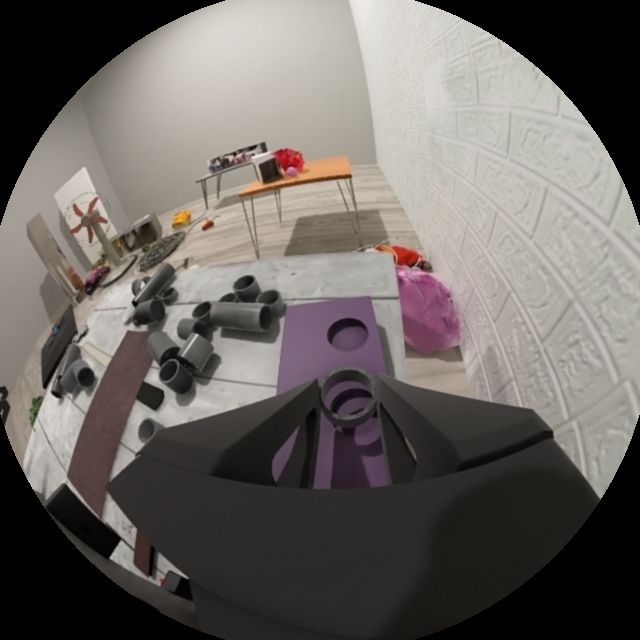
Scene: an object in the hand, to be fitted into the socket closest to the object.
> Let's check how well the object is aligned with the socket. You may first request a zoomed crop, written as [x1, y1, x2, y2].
[290, 360, 410, 480]
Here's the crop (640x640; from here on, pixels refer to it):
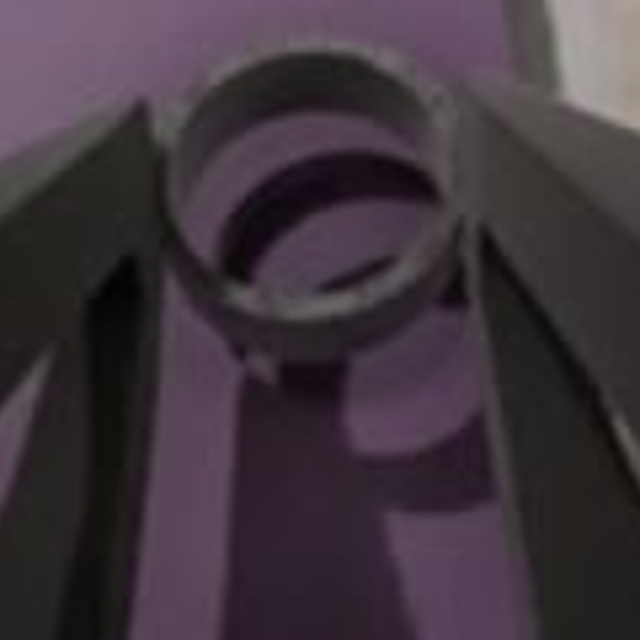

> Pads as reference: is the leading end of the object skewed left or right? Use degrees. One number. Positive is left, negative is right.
-0.4

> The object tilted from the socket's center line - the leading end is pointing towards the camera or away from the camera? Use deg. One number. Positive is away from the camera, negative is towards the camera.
-3.9

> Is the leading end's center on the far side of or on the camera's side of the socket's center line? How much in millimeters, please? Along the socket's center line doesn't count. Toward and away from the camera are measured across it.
far side, 0.3 mm
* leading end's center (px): [313, 222]
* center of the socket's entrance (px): [345, 272]
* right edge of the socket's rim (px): [480, 249]
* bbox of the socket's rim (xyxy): [209, 150, 482, 403]
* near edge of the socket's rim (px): [364, 402]
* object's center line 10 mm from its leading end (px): [306, 172]
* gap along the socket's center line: 14.7 mm
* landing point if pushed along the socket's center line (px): [322, 273]
